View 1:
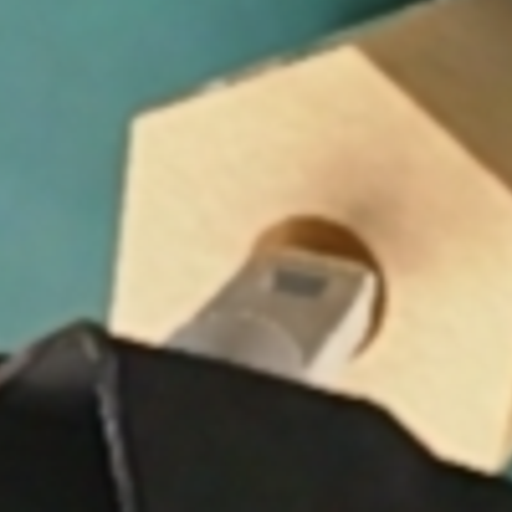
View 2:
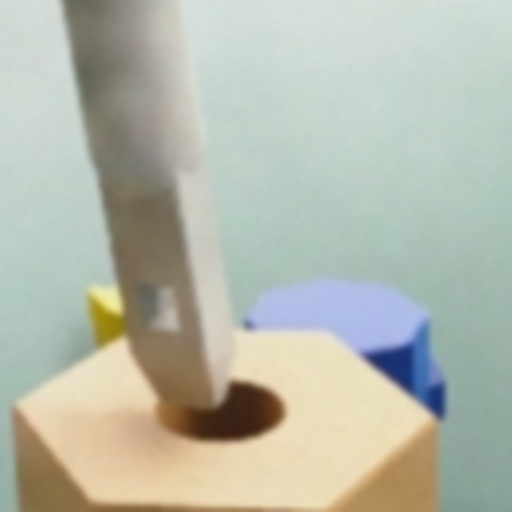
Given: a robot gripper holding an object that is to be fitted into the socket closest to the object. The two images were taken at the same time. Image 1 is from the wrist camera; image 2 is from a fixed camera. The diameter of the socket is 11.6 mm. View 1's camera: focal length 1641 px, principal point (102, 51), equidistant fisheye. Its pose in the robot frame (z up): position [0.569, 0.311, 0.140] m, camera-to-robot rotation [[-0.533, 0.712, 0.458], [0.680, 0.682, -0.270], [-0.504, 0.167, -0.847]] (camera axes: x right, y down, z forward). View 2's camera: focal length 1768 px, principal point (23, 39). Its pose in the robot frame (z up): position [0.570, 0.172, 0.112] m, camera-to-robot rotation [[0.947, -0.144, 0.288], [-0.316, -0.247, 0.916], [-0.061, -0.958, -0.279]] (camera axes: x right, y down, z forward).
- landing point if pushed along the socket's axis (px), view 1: (334, 265)
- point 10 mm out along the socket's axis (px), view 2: (216, 305)
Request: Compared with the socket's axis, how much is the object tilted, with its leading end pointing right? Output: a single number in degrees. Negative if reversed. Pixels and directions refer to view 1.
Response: -9
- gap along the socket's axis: 1.4 mm
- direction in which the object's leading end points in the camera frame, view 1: [0.37, -0.19, 0.91]
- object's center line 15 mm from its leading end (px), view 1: (267, 344)
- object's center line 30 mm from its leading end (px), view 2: (133, 72)
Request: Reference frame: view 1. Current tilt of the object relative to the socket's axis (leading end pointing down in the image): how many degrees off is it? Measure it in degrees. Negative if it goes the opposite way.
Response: 0
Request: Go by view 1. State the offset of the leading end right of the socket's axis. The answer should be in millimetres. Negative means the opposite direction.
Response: 1.5
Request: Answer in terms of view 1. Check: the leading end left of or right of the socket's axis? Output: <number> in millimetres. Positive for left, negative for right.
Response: -1.5
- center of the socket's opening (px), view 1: (313, 291)
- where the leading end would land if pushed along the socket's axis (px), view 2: (192, 416)
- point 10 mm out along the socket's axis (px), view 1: (254, 334)
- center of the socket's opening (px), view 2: (219, 409)
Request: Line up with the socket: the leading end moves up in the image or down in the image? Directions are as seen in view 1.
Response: down
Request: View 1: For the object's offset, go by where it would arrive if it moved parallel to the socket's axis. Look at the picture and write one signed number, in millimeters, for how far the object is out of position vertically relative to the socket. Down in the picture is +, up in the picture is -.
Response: -2.2 mm
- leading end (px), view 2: (192, 402)
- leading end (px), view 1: (326, 270)
